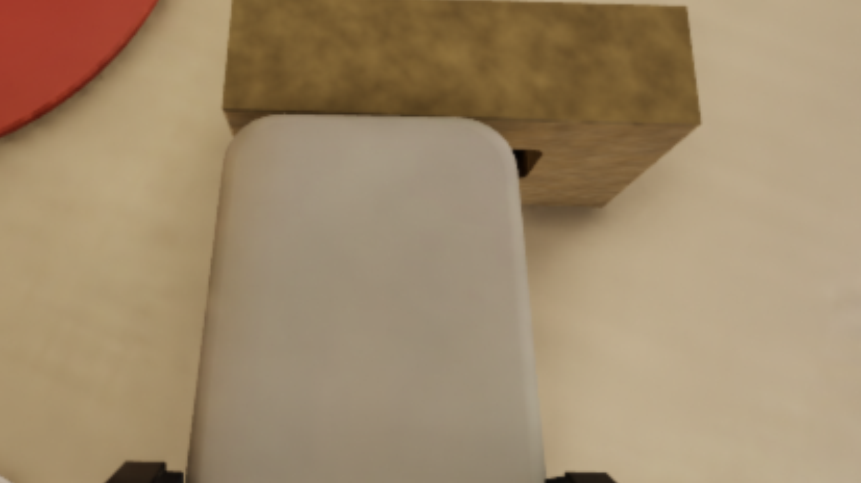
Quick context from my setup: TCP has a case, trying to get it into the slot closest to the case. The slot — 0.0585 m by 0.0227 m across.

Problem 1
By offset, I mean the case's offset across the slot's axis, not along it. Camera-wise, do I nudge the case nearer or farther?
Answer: farther
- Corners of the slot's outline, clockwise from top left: (281, 141), (545, 150), (524, 179), (287, 170)
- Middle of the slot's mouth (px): (409, 161)
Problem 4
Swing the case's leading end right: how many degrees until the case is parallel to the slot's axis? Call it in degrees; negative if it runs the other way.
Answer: +1
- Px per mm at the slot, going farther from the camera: 1.3
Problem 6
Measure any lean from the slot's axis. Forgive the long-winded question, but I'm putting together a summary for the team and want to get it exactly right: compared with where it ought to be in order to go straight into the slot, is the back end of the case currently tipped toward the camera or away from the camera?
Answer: Toward
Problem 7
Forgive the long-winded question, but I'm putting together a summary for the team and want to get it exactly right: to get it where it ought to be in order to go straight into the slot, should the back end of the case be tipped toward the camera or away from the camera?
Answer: Away
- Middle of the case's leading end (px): (369, 136)
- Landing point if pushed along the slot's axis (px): (369, 120)
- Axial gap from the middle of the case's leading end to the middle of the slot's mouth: 3.5 mm
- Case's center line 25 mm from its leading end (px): (367, 251)
